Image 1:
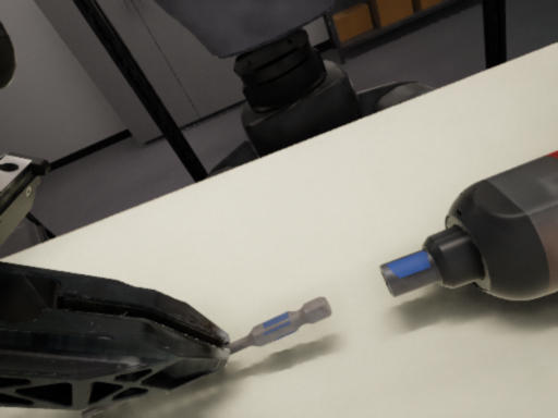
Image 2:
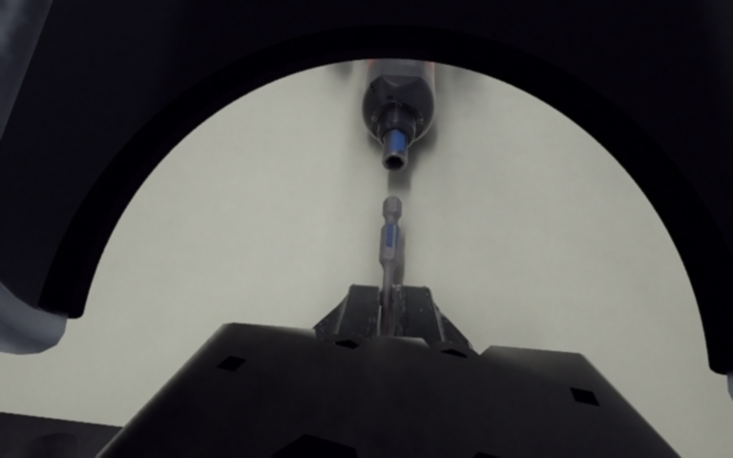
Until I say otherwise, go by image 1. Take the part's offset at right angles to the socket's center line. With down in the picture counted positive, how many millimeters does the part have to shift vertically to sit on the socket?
-1 mm

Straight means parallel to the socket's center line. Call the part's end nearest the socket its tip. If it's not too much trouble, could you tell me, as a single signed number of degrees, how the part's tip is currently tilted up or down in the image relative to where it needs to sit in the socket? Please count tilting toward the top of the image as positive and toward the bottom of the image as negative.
+3.9°

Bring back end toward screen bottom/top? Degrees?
Toward screen top, 3.9°

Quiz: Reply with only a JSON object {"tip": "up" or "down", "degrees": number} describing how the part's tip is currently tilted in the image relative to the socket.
{"tip": "up", "degrees": 3.9}

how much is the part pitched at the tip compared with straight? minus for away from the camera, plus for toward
+4.5°

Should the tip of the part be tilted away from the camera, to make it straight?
Yes

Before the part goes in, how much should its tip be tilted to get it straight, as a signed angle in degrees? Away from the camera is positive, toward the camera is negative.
+4.5°
